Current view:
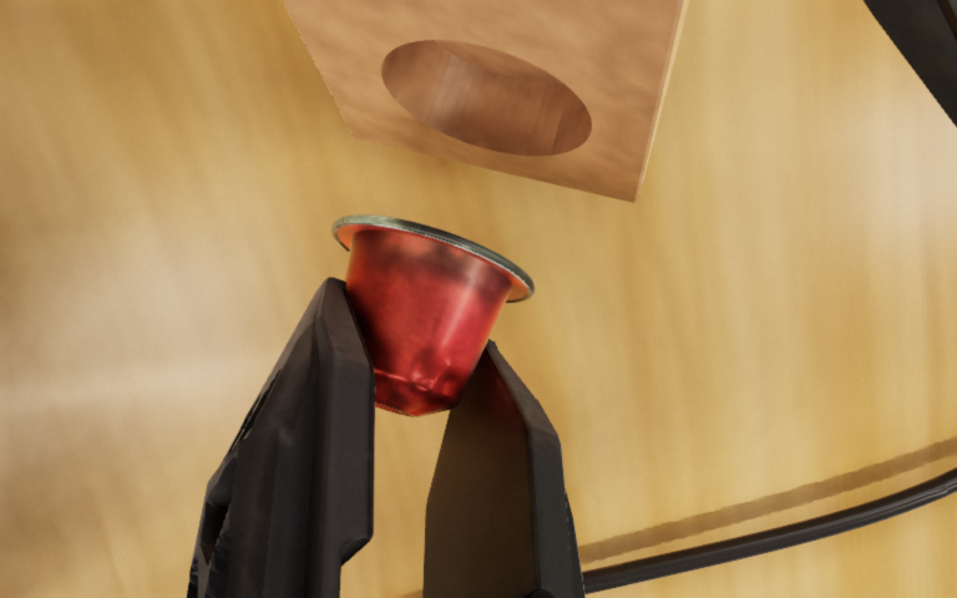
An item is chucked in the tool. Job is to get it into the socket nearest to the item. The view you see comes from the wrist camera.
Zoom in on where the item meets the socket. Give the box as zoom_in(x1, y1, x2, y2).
zoom_in(130, 0, 700, 570)
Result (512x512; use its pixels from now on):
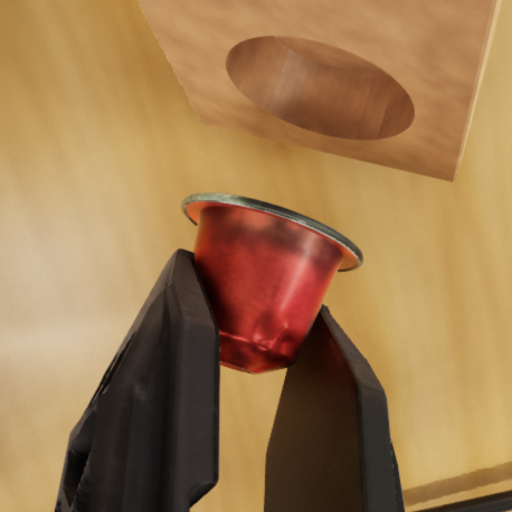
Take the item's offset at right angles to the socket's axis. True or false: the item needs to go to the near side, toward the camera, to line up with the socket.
True
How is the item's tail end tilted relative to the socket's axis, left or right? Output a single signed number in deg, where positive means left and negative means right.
0
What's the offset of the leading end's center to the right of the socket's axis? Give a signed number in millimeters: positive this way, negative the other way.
-0.4
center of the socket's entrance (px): (319, 93)
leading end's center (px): (273, 230)
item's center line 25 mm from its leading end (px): (233, 353)
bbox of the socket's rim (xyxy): [225, 35, 414, 139]
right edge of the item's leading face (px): (363, 260)
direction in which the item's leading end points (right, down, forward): [0.29, -0.93, 0.22]
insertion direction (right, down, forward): [0.28, -0.93, 0.23]
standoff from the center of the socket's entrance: 28.7 mm
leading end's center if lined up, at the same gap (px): (277, 226)
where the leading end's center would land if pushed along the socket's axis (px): (314, 101)
